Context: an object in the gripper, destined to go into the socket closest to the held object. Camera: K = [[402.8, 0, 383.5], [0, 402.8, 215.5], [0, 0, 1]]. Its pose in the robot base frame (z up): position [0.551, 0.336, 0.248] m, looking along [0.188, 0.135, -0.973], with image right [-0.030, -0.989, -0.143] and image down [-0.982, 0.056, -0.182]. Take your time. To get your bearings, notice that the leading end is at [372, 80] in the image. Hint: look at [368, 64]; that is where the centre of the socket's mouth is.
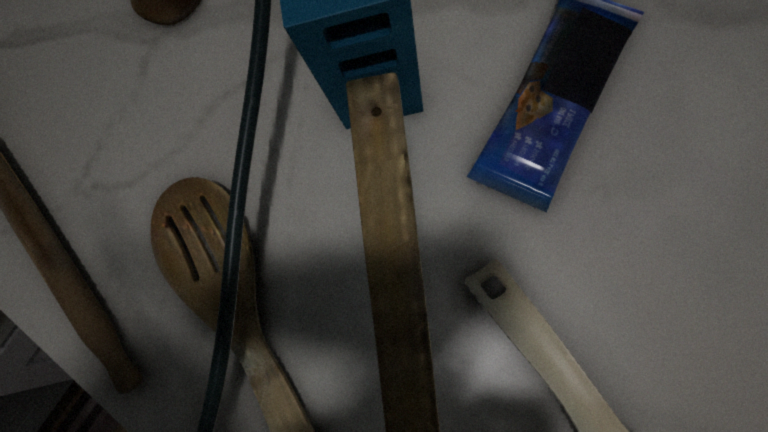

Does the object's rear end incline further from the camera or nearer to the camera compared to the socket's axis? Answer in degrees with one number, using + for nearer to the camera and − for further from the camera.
1
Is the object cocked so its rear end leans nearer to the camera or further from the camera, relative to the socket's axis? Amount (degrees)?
nearer, 1°
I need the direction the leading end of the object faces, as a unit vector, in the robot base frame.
[1.00, 0.09, -0.03]
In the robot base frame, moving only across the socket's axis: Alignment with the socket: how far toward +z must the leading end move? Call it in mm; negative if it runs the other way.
-6
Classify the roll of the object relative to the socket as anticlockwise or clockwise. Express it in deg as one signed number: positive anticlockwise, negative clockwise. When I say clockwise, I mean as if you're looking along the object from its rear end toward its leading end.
1
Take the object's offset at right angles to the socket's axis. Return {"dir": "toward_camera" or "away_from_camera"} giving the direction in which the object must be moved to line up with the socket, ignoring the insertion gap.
{"dir": "away_from_camera"}
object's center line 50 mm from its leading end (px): [383, 180]
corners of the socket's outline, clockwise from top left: [336, 62], [395, 48], [398, 65], [344, 78]
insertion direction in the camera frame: [-0.17, -0.96, 0.21]
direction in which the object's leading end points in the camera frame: [-0.11, -0.97, 0.22]
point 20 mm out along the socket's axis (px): [375, 100]
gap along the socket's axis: 13 mm
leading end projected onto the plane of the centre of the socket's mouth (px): [367, 56]
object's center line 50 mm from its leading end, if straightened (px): [390, 180]
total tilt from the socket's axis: 4°
